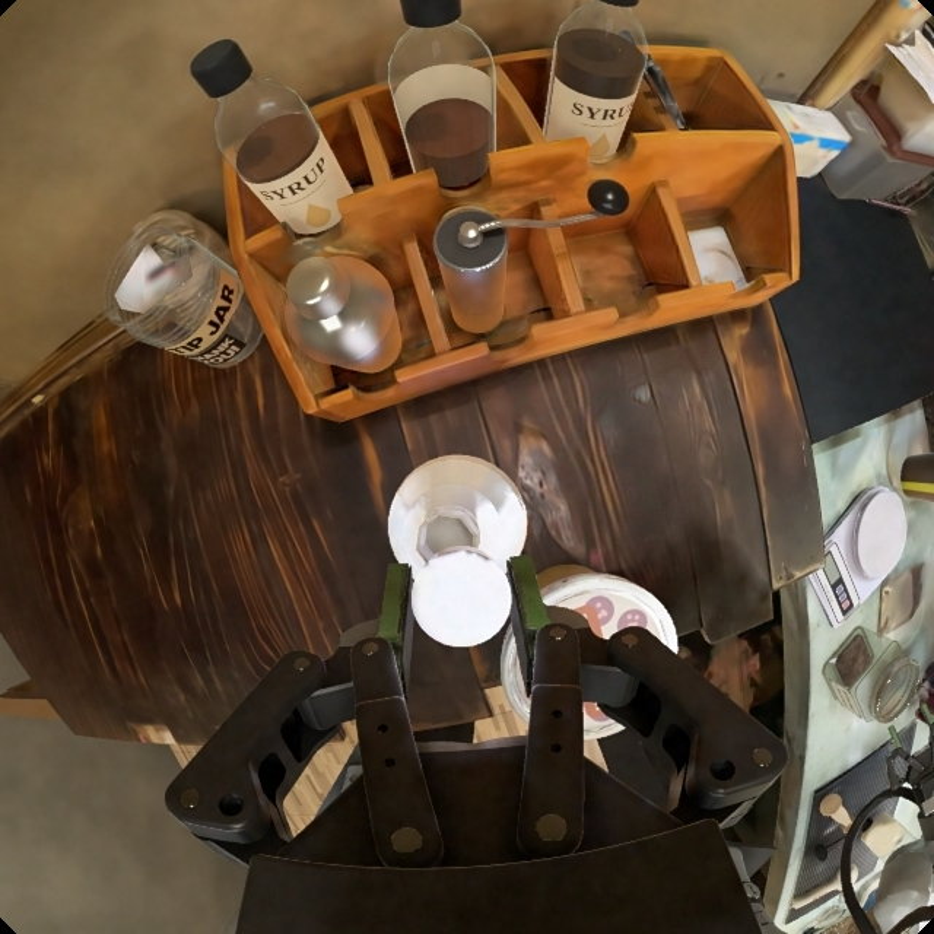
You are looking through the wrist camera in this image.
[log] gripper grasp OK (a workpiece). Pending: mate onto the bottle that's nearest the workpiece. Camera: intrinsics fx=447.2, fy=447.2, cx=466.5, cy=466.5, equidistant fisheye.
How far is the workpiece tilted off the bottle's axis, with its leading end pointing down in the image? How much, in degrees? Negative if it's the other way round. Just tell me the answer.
+6

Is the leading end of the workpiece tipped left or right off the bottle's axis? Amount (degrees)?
left, 3°

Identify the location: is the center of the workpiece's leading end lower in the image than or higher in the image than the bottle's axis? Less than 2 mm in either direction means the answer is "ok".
lower

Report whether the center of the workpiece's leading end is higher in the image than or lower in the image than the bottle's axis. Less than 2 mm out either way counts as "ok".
lower

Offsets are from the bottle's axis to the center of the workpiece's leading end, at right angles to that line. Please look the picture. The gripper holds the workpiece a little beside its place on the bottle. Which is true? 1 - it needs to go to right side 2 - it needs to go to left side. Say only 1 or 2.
2

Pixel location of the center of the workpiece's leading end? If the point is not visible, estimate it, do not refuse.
[461, 589]

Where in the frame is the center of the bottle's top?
[446, 542]

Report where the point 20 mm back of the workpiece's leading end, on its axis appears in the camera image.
[461, 600]

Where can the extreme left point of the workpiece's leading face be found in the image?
[417, 589]

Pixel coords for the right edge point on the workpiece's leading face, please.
[506, 589]

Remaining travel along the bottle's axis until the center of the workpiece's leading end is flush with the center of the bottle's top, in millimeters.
Unclear from nearly end-on: roughly 18 to 38 mm. A side view would help.

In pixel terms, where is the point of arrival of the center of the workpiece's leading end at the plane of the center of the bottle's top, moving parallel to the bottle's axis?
[466, 570]
